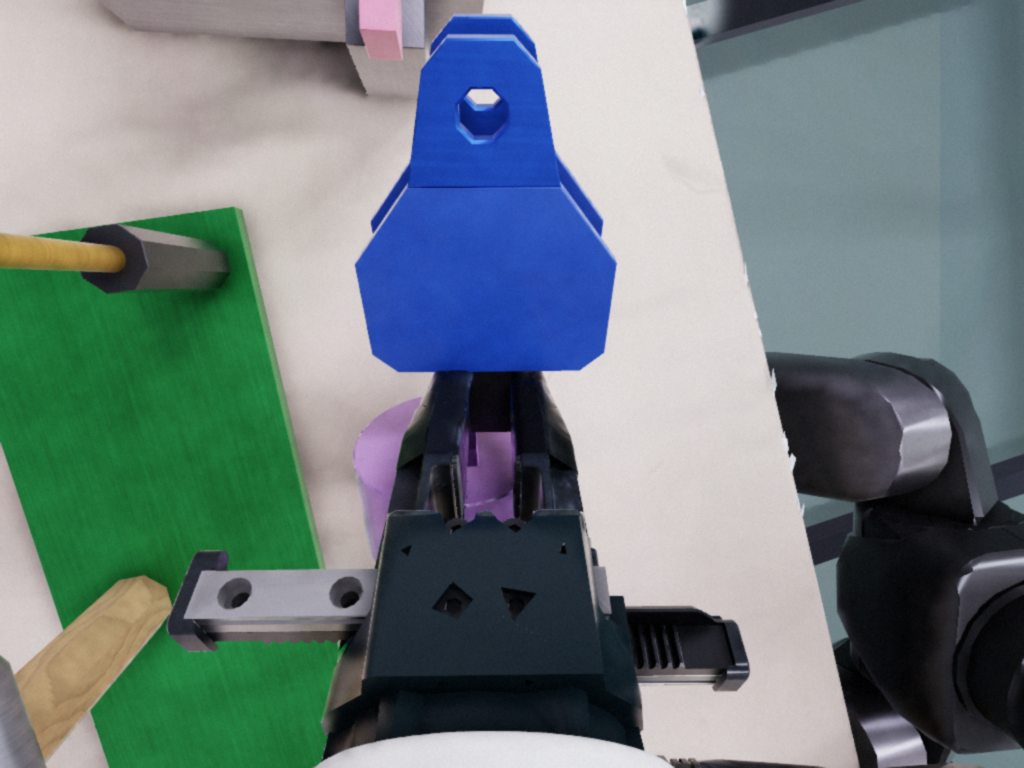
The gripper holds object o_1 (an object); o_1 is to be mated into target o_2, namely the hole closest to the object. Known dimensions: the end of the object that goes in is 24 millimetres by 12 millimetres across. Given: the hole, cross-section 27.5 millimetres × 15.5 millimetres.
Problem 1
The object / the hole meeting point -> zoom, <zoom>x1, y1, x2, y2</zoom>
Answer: <zoom>140, 20, 680, 560</zoom>
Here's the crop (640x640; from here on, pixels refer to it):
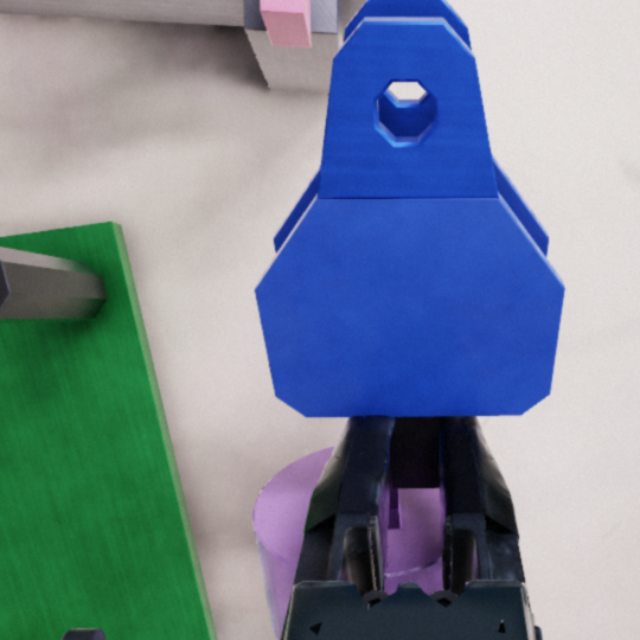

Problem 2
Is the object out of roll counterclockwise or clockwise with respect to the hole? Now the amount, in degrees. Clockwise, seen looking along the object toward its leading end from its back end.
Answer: clockwise, 5°

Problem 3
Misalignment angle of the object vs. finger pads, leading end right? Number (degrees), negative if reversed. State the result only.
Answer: 0

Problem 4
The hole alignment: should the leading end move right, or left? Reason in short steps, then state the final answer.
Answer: Leading end at [416, 456], hole at [370, 498]
Gap along the axis ≈ 12.8 mm
Pushed straight in, it lands at [417, 496]
Its miss has a component of 46.4 px right
Scale that way ≈ 3.72 px/mm
Offset = 46.4 / 3.72 = 12.5 mm
Answer: left

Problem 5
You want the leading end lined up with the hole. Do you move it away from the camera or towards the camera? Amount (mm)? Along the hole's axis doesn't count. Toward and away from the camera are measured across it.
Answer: towards, 0.2 mm

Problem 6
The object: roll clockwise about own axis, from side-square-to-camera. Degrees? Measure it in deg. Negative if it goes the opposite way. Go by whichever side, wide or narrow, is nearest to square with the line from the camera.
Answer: +1

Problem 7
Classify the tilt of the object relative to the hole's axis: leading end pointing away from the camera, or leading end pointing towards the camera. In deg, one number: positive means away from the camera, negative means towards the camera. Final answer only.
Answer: +11

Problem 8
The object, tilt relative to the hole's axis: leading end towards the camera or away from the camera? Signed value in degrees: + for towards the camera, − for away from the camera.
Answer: -11

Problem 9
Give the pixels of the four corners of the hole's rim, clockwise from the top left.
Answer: [342, 472], [397, 469], [402, 528], [340, 532]

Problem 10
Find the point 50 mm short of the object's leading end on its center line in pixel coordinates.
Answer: [411, 284]

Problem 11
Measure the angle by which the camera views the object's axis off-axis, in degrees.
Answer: 47°

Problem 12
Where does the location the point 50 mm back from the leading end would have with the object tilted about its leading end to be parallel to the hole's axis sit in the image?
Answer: [411, 267]

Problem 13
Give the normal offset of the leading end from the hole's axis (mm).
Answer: 12.5 mm
